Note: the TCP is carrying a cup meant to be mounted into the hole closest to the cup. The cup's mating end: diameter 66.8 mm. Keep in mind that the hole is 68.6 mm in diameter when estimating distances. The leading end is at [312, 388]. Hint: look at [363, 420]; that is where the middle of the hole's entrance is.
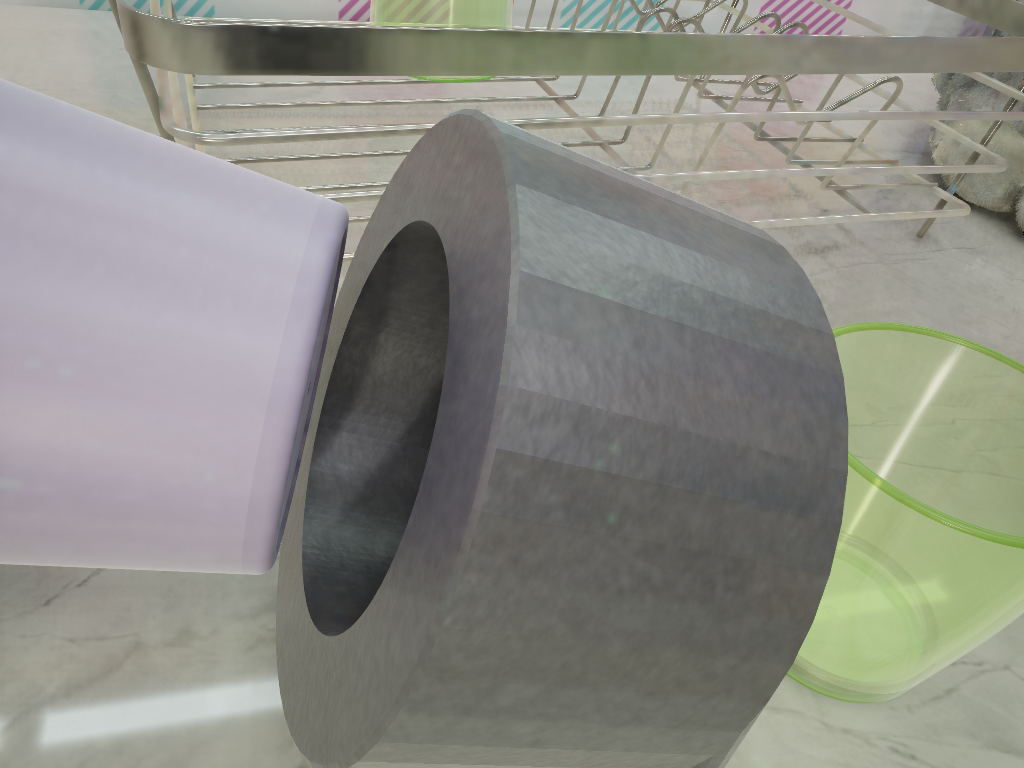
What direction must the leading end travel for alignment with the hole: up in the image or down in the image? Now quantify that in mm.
down, 3.3 mm
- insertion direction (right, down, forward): [0.88, 0.23, 0.42]
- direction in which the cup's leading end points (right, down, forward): [0.96, 0.20, 0.21]
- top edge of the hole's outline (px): [410, 223]
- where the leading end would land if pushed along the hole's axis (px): [363, 400]
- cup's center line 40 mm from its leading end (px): [51, 336]
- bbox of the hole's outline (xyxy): [302, 220, 449, 636]

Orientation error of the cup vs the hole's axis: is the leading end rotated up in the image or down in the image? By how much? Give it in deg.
up, 1°

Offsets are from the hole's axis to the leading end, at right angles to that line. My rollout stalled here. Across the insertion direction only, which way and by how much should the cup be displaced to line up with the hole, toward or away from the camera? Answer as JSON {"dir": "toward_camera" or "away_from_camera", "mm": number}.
{"dir": "toward_camera", "mm": 2.9}

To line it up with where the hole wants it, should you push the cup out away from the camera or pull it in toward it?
Pull in
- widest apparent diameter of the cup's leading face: 377 px
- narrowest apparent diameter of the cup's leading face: 11 px

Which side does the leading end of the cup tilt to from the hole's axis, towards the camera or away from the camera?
towards
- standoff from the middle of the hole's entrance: 8.8 mm
